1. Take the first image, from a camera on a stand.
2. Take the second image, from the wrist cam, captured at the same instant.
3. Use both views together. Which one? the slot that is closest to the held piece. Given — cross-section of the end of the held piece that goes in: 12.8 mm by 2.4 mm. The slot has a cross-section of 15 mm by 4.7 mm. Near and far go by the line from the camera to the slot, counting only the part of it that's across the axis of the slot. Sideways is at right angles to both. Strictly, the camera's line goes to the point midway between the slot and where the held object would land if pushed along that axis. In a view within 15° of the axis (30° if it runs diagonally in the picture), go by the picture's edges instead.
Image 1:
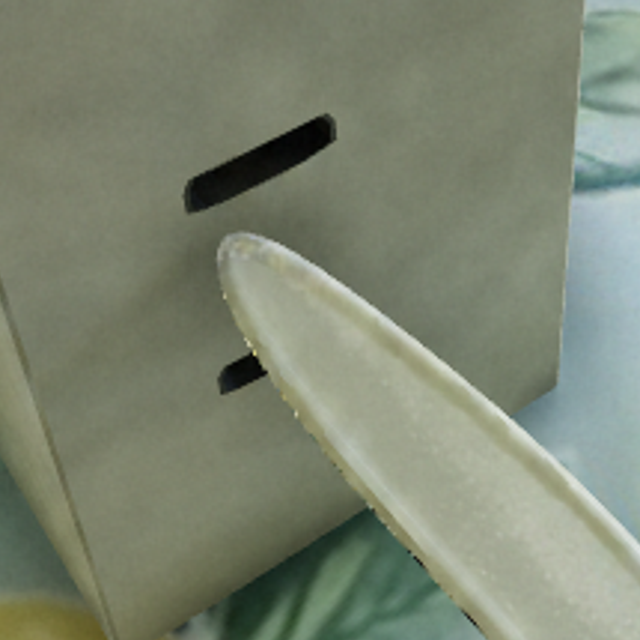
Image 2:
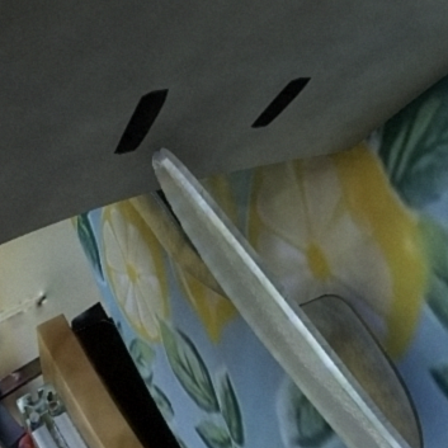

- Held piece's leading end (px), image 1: (225, 238)
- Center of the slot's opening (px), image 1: (261, 164)
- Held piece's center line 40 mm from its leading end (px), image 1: (525, 562)
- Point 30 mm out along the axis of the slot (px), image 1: (447, 383)
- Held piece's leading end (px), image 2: (155, 153)
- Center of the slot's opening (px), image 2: (140, 123)
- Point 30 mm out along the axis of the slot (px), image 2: (201, 295)
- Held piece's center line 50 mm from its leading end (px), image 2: (332, 384)
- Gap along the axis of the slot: 2.6 mm
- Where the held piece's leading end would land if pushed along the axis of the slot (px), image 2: (151, 140)
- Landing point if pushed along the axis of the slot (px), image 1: (211, 220)
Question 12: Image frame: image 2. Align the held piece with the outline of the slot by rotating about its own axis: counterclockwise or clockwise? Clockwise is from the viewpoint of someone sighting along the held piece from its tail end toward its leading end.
Clockwise
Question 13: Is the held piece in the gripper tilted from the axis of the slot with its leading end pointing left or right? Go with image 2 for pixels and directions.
Left
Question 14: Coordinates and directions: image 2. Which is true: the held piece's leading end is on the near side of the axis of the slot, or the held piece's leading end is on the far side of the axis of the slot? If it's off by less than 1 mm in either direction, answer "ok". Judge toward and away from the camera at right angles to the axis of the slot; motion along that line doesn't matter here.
Far side
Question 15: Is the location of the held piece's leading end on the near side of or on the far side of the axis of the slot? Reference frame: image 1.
Far side
